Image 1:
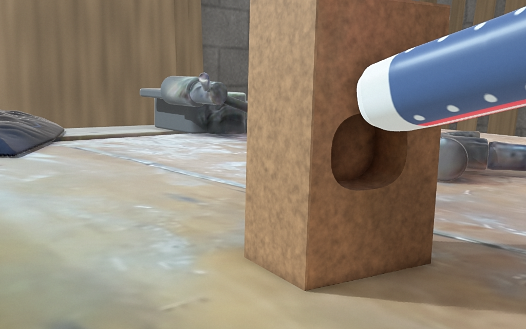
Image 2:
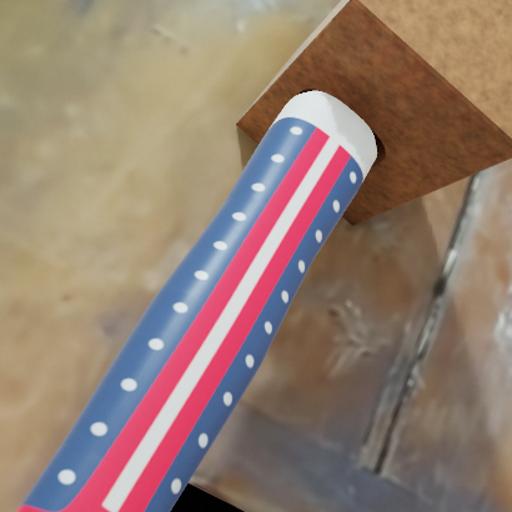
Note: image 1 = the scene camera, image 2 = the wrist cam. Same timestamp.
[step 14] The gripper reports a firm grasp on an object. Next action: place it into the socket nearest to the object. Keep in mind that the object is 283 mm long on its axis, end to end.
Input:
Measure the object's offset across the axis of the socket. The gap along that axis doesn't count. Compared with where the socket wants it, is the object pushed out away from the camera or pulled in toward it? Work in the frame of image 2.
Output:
Pulled in
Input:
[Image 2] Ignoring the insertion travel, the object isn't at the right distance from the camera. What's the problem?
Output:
It's too close to the camera.
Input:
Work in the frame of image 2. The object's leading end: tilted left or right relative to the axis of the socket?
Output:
Left
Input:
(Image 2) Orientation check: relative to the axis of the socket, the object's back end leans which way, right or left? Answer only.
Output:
Right
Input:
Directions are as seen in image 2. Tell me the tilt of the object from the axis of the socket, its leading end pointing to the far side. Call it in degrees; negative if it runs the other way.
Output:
+14.8
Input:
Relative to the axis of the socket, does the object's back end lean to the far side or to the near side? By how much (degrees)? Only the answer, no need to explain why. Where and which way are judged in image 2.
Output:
Near side, 14.8°
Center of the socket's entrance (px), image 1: [370, 151]
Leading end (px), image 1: [384, 100]
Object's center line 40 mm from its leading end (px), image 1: [493, 68]
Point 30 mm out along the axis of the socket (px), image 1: [439, 164]
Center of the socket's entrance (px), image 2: [337, 129]
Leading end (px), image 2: [335, 123]
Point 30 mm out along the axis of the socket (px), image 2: [285, 196]
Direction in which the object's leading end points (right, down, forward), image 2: [0.50, -0.71, 0.50]
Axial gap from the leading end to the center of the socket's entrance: 9.8 mm
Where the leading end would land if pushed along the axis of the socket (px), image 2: [353, 100]
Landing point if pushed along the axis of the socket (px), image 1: [364, 98]
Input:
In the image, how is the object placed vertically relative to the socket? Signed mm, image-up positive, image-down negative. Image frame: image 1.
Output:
+17.5 mm
